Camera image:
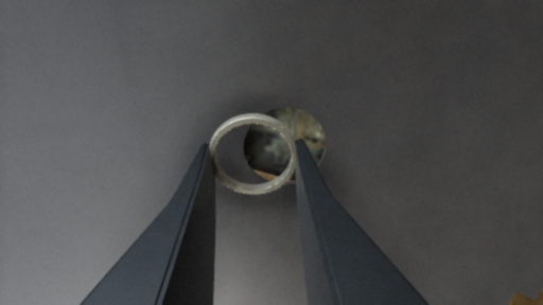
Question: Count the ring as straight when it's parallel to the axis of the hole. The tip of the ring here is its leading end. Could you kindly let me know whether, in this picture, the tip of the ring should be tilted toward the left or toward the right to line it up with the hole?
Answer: The tip should be tilted toward the left.

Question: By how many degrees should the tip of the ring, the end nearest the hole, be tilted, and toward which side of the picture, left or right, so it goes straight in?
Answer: 6° to the left

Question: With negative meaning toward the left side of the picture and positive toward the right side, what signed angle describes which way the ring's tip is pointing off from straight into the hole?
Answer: +6°

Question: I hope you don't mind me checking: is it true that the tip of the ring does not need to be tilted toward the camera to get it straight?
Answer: Yes

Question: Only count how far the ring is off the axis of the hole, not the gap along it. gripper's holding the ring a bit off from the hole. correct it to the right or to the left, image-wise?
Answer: to the right

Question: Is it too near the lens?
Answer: Yes

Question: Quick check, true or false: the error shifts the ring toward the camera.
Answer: True
